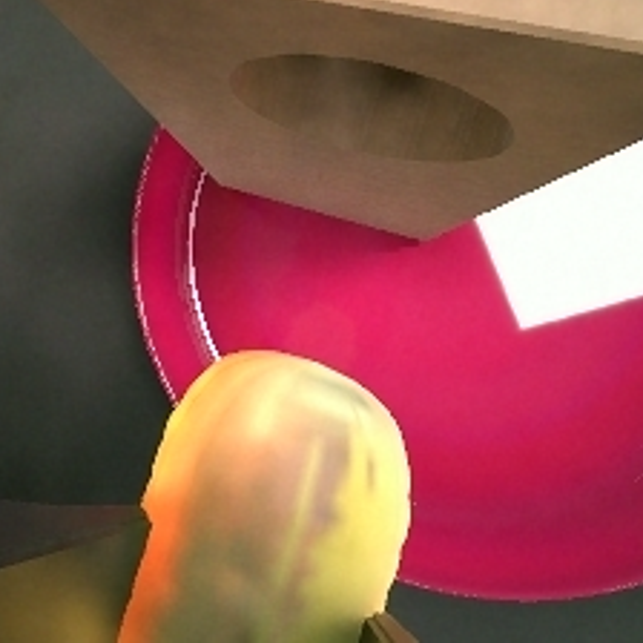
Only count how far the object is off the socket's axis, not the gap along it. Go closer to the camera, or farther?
Closer.
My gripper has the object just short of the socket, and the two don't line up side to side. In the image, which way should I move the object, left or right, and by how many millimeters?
Left, 3.7 mm
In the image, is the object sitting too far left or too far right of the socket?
Right
